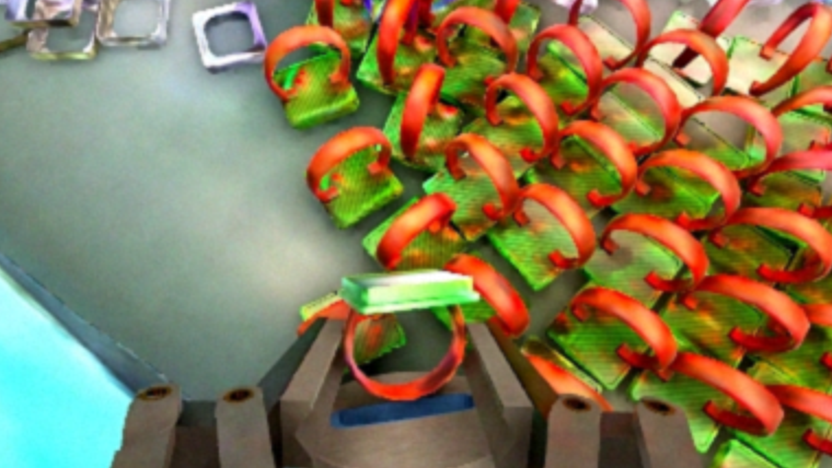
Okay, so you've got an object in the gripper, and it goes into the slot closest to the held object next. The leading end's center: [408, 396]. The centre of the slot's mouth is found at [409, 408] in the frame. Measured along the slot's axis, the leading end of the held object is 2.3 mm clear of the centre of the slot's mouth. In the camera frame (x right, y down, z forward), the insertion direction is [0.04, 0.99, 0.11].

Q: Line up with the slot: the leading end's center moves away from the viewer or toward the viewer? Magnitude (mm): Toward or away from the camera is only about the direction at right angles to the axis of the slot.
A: toward, 6 mm
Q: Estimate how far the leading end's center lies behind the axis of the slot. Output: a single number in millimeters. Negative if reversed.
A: 6
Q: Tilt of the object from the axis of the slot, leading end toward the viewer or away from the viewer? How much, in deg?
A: away, 1 deg
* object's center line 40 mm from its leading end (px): [404, 297]
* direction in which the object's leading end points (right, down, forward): [0.05, 0.99, 0.12]
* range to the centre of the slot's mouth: 15.7 cm
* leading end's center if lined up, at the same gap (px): [408, 403]
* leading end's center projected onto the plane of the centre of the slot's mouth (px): [408, 401]
